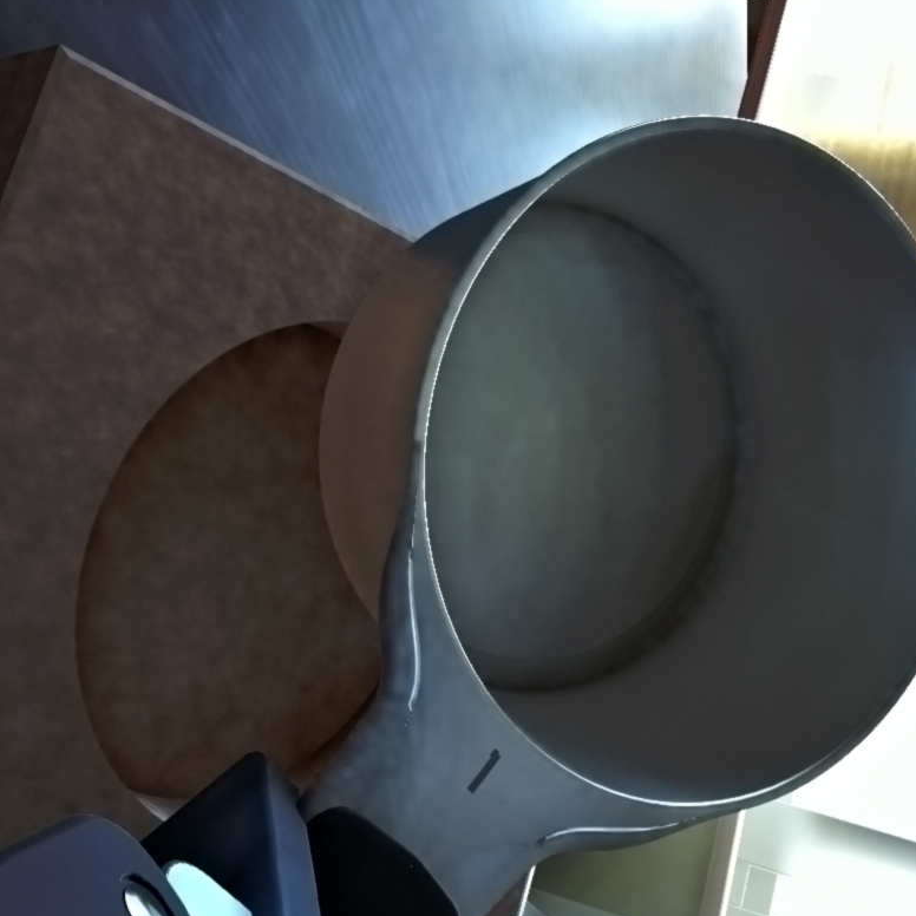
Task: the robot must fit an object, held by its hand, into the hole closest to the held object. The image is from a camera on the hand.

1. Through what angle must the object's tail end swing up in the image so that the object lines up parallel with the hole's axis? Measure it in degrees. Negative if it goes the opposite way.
0
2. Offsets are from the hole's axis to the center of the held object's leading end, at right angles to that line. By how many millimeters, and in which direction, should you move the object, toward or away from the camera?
17.5 mm toward the camera
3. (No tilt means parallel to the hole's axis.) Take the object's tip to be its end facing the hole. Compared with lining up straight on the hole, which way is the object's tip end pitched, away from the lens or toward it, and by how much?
Away from the lens, 17°
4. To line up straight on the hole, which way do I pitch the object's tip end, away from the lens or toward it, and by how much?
Toward the lens, 17°
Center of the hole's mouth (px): (324, 581)
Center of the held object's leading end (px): (550, 444)
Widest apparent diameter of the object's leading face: 496 px
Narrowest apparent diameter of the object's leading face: 428 px
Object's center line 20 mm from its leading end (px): (621, 451)
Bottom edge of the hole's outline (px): (254, 847)
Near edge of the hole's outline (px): (87, 539)
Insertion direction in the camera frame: [-0.69, -0.07, 0.72]
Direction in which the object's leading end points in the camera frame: [-0.46, 0.01, 0.89]
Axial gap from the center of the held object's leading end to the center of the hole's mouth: 24.6 mm
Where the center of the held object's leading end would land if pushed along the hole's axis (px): (446, 426)
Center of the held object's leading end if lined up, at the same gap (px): (425, 616)
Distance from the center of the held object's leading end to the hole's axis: 34.3 mm
